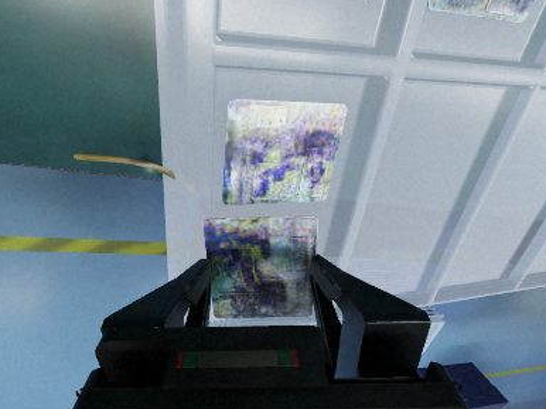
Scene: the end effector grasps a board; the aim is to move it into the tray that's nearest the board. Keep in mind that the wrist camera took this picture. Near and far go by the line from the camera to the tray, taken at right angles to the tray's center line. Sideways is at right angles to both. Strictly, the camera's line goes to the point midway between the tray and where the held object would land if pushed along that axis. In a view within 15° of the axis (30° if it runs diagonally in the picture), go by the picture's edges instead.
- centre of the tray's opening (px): x=283, y=229
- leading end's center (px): x=261, y=271
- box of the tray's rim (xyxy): [205, 63, 391, 340]
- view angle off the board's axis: 36°
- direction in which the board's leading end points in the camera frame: [0.02, -0.47, 0.88]
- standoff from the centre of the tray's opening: 17.7 mm
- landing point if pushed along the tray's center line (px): x=252, y=252
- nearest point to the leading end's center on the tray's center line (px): x=295, y=246

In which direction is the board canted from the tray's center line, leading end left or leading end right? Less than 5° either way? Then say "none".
right

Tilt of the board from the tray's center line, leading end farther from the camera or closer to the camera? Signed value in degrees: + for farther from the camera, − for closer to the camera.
11

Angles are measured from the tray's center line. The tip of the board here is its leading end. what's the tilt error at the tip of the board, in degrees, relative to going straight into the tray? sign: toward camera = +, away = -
-11°

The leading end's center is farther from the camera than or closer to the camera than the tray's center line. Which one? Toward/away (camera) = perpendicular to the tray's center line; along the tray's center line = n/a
farther

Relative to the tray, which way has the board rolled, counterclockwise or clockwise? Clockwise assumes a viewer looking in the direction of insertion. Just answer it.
counterclockwise

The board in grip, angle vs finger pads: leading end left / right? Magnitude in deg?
Can't tell exactly from this view: probably between 48° left and 21° right. I'd look again from closer, or from another side.

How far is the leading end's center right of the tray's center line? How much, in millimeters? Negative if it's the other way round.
-22.4

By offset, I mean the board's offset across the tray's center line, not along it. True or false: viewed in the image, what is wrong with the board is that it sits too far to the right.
False
